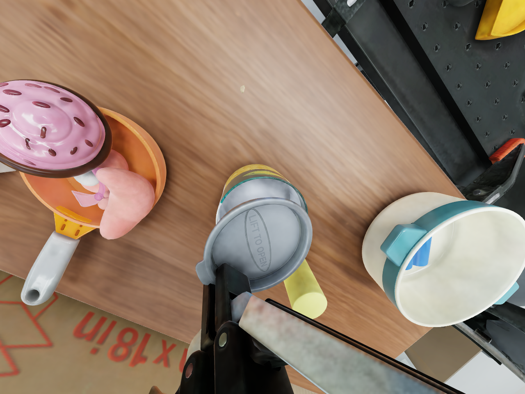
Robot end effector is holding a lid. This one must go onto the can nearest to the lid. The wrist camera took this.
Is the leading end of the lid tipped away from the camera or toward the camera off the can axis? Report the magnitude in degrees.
Toward, 8°
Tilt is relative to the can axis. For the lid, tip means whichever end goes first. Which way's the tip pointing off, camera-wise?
Toward the camera.
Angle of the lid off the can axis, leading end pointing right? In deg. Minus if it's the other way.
-11
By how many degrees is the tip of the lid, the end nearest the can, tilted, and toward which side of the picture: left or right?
11° to the left
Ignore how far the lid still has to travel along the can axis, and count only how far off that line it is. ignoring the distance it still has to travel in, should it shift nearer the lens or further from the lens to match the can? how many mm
nearer the lens, 4.2 mm
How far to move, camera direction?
4.2 mm toward the camera.
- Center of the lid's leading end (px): (258, 241)
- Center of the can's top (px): (263, 221)
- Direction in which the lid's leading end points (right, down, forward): [-0.32, -0.38, 0.87]
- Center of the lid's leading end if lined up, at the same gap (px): (266, 233)
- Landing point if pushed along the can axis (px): (256, 229)
